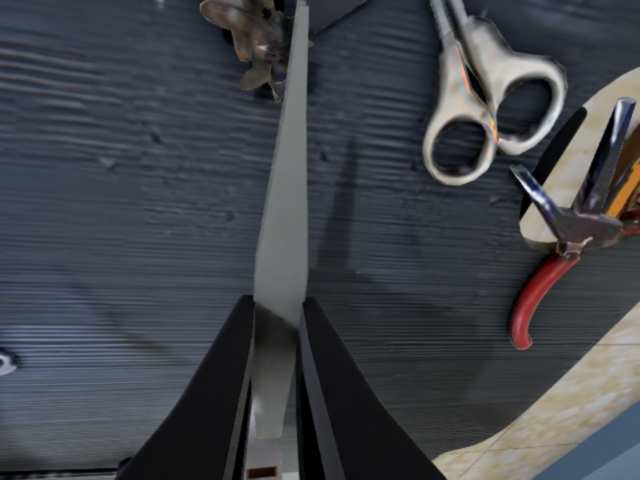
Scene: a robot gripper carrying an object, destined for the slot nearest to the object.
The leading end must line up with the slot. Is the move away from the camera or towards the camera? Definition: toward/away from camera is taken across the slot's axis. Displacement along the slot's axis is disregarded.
away

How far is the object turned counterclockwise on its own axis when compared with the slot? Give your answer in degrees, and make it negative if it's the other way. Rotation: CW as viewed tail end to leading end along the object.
-2

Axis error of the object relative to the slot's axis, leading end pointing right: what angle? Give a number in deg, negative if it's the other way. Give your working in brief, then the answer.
Leading end at (267, 435)
50 mm back along its center line: (275, 336)
If it were straight, that would be at (278, 335)
The difference has a component of 3.2 px left
At about 4.38 px/mm, that's 3.2 / 4.38 = 0.7 mm
Its tail end leans asin(0.7 / 50) = 1° that way, so its leading end points right
=> 1

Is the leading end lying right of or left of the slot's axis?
right
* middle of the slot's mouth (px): (261, 472)
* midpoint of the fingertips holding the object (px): (277, 313)
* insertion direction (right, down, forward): [-0.14, 0.78, 0.61]
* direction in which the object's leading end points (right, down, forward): [-0.12, 0.78, 0.61]

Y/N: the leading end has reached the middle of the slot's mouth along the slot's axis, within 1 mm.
no
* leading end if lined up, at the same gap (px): (266, 423)
